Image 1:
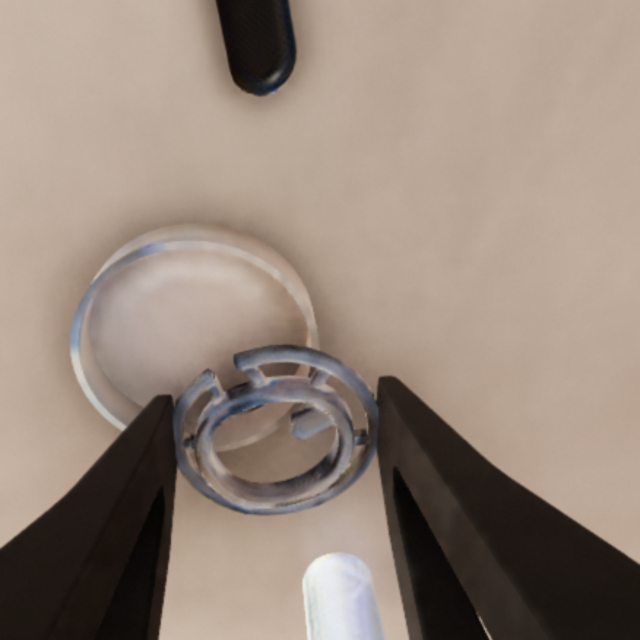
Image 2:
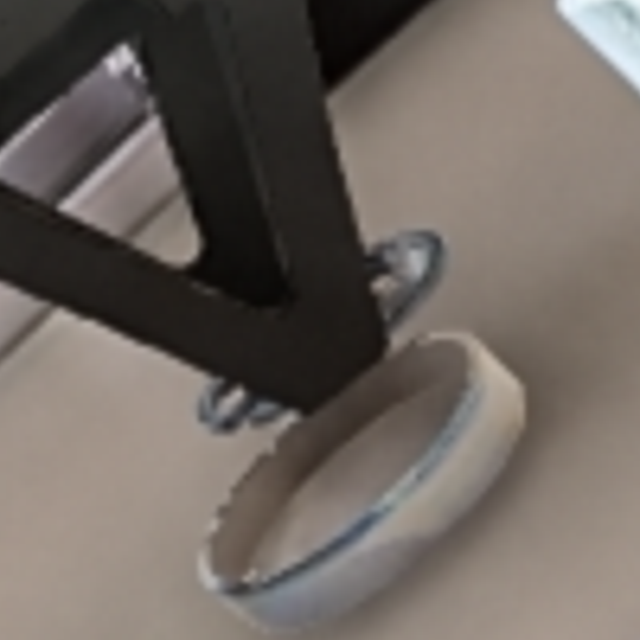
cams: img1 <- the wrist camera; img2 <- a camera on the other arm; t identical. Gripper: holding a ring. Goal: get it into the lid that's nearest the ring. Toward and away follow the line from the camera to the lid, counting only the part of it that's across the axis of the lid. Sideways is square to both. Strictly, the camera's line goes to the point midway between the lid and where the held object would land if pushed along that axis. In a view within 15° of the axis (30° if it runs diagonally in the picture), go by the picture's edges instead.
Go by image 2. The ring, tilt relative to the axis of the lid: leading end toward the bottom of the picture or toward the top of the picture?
Down

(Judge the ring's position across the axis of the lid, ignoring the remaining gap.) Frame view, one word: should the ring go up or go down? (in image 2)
down

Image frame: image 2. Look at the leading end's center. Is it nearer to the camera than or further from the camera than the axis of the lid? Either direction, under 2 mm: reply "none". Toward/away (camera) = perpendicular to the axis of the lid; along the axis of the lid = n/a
Further

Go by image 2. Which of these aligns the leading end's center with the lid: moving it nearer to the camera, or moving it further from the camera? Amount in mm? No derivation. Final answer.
14 mm nearer
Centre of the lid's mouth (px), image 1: (195, 354)
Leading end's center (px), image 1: (271, 429)
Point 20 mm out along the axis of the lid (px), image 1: (182, 427)
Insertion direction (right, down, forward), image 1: [0.00, -0.34, 0.94]
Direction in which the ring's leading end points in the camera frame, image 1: [-0.01, -0.41, 0.91]
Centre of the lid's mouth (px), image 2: (335, 461)
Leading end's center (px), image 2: (327, 341)
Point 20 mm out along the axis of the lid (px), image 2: (234, 366)
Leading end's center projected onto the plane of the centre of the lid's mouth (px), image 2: (369, 381)
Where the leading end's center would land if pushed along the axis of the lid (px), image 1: (270, 399)
